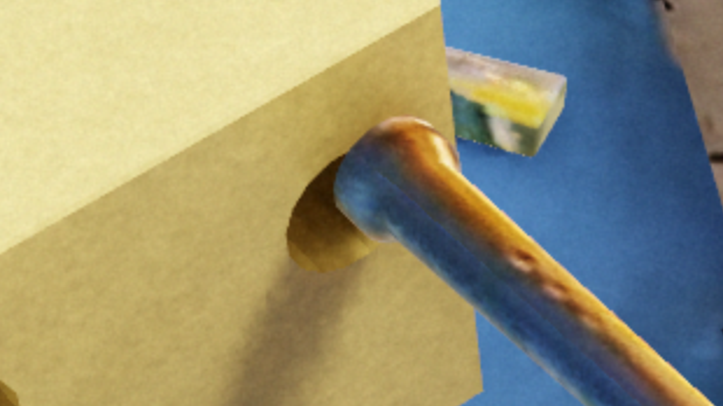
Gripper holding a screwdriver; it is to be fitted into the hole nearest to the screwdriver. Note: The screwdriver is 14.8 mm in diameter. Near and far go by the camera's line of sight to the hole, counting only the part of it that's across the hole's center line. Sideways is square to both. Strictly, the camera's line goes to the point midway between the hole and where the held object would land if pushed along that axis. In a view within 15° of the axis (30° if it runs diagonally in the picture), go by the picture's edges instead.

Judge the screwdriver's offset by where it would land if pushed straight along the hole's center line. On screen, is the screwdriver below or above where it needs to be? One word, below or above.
above
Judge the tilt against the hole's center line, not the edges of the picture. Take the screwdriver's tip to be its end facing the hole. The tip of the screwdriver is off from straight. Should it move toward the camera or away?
toward
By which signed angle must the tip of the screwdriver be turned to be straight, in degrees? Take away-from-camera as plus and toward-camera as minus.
-2°
